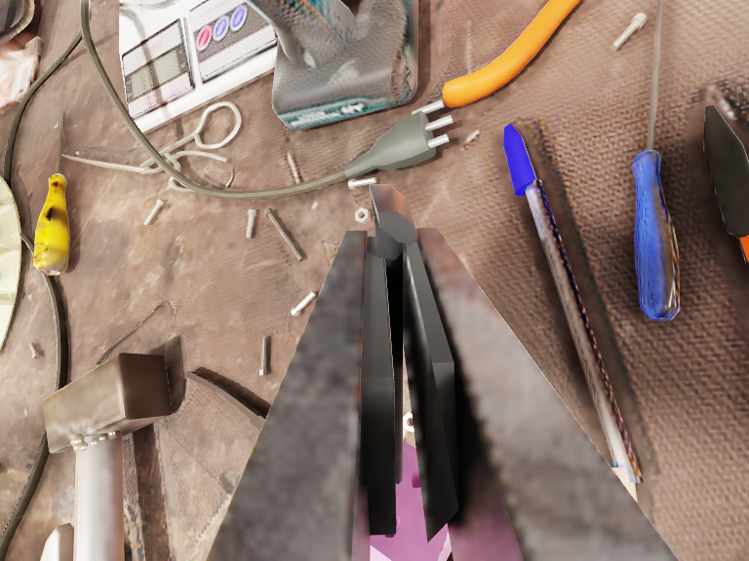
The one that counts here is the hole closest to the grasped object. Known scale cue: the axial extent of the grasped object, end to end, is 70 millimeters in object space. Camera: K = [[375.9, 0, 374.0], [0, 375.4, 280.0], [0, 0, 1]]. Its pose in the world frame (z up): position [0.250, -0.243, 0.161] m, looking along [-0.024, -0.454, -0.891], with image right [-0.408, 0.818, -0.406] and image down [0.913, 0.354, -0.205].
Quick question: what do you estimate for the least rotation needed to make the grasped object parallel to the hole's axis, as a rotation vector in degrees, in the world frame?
[-5, -5, -7]
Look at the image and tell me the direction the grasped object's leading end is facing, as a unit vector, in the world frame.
[0.77, 0.15, -0.63]
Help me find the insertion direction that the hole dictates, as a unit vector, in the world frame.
[0.82, 0.00, -0.57]
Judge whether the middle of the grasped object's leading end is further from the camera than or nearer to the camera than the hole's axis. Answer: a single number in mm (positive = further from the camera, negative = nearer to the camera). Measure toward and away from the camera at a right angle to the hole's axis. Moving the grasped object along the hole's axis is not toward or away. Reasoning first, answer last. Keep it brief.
Leading end at x=399, y=481, hole at x=391, y=526
Gap along the axis ≈ 17.6 mm
Pushed straight in, it lands at x=390, y=523
Its miss has a component of 2.0 px further from the camera
Scale that way ≈ 4.06 px/mm
Offset = 2.0 / 4.06 = 0.5 mm
Final answer: +0.5
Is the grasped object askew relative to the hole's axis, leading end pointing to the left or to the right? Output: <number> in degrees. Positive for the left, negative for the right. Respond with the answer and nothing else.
-10
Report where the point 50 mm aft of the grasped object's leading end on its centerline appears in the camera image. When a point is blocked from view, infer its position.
x=390, y=294
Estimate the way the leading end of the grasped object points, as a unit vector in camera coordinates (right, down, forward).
[0.06, 0.88, 0.47]
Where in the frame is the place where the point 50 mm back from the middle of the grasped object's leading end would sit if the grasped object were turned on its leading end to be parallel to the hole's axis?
x=441, y=298
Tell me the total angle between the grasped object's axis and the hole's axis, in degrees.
10°
